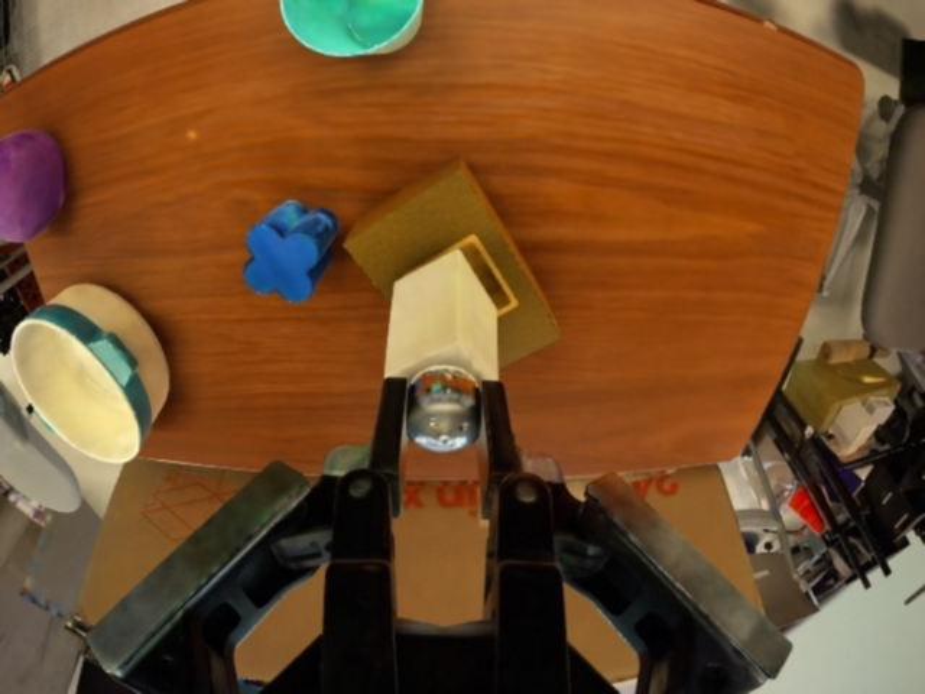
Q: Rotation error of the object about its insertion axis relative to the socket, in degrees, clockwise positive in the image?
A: +2
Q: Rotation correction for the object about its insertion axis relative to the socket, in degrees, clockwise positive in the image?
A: -2
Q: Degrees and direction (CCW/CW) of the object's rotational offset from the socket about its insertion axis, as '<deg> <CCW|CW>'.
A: 2 CW
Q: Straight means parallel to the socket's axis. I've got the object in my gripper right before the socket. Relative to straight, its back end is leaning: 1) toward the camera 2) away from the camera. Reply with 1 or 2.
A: 2
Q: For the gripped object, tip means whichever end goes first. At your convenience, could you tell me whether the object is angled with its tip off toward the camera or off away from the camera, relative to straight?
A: Toward
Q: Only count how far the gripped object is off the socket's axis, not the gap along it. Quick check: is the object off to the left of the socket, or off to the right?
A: It's off to the left.
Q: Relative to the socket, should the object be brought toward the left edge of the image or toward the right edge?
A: It should be brought toward the right edge.
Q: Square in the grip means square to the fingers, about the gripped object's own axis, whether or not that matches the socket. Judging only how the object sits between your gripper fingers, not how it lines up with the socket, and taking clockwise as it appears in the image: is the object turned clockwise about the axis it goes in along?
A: No
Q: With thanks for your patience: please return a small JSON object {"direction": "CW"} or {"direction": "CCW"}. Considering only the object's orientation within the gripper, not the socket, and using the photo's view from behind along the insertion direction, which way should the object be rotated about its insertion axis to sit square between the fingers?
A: {"direction": "CW"}
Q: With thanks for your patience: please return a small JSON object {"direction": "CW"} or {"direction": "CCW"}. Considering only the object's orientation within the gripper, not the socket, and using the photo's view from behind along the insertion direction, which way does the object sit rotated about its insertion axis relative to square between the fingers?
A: {"direction": "CCW"}
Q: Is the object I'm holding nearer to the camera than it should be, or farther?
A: It's nearer than it should be.
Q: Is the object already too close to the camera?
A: Yes
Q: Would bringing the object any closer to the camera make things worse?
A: Yes
